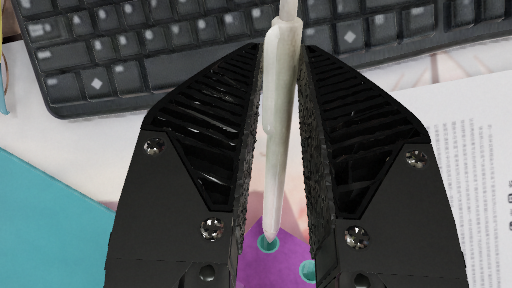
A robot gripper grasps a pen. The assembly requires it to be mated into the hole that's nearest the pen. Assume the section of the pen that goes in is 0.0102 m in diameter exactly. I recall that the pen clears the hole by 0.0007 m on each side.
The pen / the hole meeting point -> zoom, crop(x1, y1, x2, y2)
crop(230, 188, 330, 288)
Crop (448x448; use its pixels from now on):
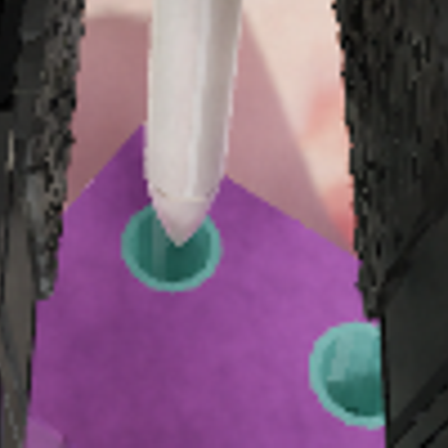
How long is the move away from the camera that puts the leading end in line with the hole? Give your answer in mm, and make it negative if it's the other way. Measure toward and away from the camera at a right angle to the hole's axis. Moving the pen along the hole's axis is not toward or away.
4.1
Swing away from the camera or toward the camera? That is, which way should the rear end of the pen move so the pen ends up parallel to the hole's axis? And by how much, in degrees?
1° toward
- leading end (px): (178, 240)
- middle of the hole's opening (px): (171, 245)
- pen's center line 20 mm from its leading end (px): (184, 155)
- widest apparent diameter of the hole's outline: 81 px
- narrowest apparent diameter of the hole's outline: 73 px
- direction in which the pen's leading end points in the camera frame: [-0.01, 0.75, 0.66]
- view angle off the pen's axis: 31°
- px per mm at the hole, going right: 7.0
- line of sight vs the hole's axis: 30°
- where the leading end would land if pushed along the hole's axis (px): (177, 271)
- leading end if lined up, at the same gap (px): (173, 213)
